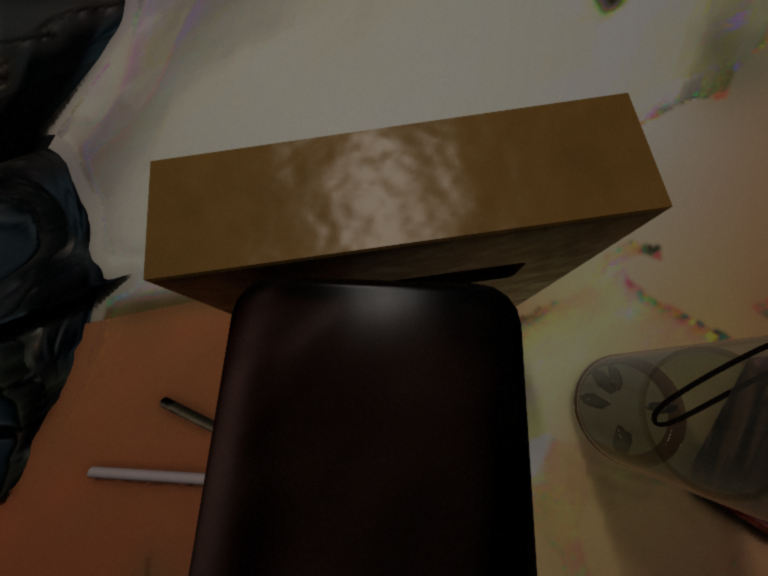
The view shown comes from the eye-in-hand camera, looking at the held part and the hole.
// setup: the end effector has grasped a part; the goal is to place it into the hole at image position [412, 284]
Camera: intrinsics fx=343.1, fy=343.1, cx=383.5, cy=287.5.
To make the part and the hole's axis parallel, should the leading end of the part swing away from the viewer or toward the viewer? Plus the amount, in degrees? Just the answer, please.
1 degree toward
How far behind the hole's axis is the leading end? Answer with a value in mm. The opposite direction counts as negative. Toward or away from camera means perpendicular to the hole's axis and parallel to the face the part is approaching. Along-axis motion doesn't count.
-29
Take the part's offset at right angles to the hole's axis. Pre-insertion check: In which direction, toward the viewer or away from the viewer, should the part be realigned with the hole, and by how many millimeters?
Away from the viewer, 29 mm
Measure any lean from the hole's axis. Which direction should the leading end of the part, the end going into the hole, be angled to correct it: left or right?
left
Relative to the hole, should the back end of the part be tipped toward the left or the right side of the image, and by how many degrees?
Toward the right side, 10 degrees
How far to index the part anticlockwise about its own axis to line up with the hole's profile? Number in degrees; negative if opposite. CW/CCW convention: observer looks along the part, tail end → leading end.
1
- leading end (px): (377, 285)
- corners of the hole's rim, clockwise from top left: (298, 293), (527, 262), (511, 276), (311, 304)
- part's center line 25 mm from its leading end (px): (372, 374)
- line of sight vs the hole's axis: 75 degrees
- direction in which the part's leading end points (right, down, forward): [0.04, -0.96, 0.27]
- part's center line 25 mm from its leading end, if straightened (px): (388, 373)
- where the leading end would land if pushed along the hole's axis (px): (374, 263)
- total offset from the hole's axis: 32 mm
